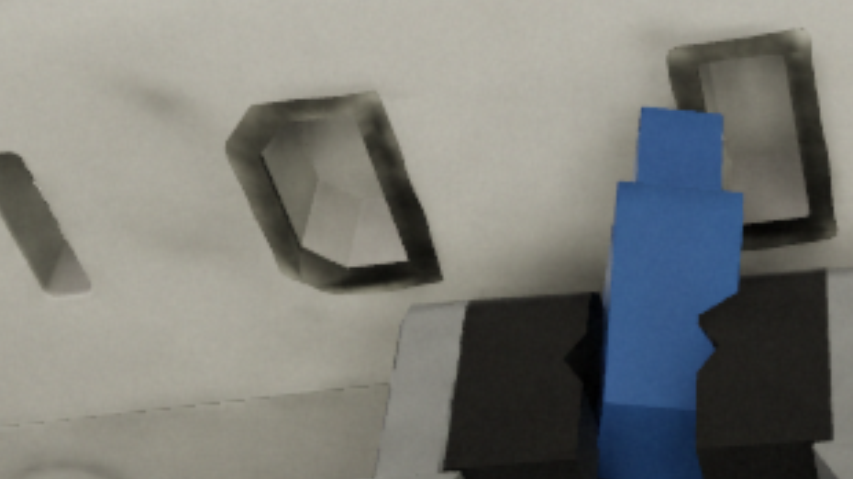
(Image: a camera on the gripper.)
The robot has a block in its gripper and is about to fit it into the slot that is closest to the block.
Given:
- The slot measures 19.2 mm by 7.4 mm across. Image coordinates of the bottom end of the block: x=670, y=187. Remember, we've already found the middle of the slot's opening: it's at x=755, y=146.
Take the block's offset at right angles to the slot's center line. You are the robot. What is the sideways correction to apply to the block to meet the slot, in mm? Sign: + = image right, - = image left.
+7 mm

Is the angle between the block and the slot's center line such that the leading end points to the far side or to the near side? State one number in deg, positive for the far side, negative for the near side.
-4.5

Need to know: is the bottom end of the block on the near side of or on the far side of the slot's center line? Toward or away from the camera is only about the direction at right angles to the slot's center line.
Far side

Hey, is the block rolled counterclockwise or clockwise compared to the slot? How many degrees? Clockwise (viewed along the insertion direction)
16.2° clockwise

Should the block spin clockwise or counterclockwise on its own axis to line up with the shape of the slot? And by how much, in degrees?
16.2° counterclockwise

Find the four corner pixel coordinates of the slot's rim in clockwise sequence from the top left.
x=694, y=63, x=784, y=52, x=812, y=222, x=729, y=232

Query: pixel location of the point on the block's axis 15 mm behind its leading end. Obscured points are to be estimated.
x=664, y=327

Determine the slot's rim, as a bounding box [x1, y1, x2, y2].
[694, 52, 812, 232]

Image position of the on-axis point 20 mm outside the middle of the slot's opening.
x=761, y=316

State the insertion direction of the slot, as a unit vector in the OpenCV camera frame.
[0.00, -0.64, 0.76]

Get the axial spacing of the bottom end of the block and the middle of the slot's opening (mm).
4

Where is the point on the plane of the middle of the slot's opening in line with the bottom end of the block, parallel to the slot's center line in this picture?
x=670, y=156
